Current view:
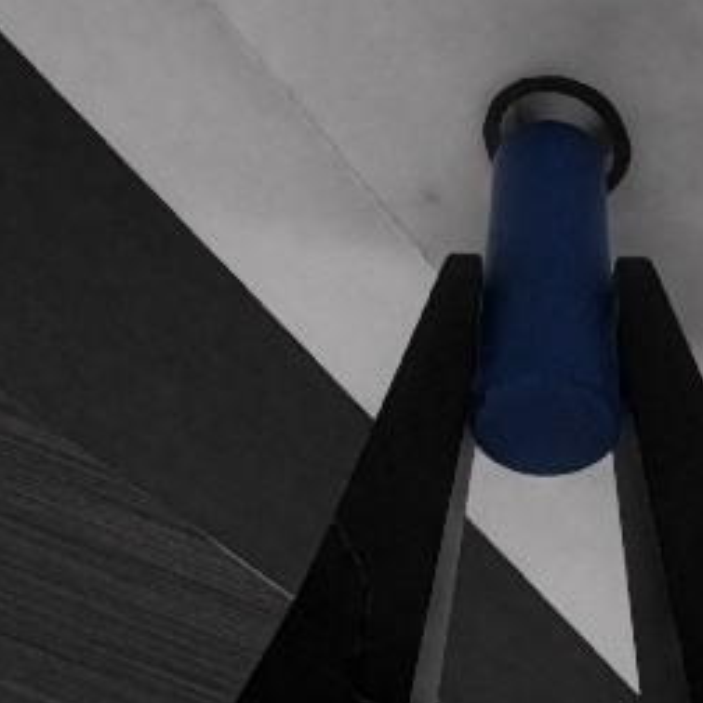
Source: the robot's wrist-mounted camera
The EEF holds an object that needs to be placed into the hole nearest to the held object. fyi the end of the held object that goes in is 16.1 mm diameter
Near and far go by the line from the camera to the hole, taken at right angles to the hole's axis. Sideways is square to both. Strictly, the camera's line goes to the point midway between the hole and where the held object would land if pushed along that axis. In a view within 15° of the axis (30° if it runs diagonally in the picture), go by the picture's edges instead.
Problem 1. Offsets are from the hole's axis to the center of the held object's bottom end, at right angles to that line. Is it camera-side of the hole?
No.
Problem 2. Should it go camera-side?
Yes.
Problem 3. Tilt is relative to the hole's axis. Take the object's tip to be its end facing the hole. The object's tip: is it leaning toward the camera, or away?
away
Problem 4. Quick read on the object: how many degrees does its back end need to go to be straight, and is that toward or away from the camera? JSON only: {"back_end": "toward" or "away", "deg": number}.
{"back_end": "away", "deg": 6.1}
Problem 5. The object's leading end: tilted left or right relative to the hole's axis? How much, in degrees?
13.2° left
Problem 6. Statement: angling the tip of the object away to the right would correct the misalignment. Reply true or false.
true
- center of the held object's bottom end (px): (549, 166)
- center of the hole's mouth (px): (555, 144)
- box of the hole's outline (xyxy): [499, 92, 613, 193]
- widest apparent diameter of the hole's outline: 119 px
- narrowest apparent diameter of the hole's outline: 97 px
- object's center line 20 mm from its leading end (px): (548, 254)
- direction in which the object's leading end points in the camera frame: [0.00, -0.64, 0.77]
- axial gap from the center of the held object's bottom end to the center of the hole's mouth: 3.3 mm
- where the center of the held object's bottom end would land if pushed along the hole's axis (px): (554, 154)
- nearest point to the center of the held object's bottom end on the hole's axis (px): (549, 157)
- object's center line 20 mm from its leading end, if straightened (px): (509, 253)
